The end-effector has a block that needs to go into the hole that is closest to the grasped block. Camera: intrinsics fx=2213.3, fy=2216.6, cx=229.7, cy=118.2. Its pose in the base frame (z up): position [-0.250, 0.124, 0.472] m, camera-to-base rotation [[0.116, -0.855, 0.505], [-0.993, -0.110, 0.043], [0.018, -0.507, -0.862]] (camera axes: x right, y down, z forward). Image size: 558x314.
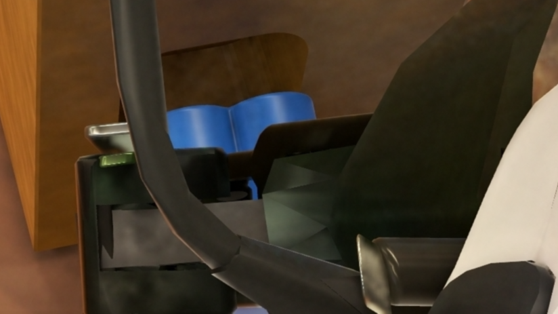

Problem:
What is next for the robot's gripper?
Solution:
Swing the block's rear end 5.8° to the right and 11.4° nearer to the camera, pivoting on its leading end. Turn it 4.4° clockwise, as seen from its rear end. Then push it straight in.
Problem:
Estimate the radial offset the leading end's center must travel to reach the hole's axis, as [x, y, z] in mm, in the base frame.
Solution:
[-0.2, 0.4, -1.9]
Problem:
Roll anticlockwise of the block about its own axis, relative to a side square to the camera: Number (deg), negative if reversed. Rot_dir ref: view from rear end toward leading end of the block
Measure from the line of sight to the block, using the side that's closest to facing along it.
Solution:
-6.5
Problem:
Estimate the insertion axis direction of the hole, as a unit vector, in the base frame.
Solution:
[0.93, 0.37, 0.00]
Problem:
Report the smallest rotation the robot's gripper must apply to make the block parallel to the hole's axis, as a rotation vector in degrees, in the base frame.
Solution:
[-4, 11, 4]
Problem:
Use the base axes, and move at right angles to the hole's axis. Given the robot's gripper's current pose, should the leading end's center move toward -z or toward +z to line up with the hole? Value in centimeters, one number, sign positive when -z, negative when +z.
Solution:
0.2
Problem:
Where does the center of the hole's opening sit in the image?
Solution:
[211, 94]
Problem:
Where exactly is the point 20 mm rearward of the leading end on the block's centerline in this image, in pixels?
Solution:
[243, 217]
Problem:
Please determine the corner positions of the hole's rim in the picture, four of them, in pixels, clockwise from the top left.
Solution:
[122, 59], [313, 25], [293, 126], [115, 160]
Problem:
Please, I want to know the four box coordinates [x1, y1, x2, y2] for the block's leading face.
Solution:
[140, 84, 315, 165]
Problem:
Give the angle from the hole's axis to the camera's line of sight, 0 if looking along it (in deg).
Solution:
60.2
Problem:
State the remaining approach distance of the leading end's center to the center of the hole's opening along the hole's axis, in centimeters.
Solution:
0.9 cm
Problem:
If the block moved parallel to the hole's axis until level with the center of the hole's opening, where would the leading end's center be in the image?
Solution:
[214, 89]
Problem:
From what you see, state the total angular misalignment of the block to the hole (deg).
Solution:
12.7
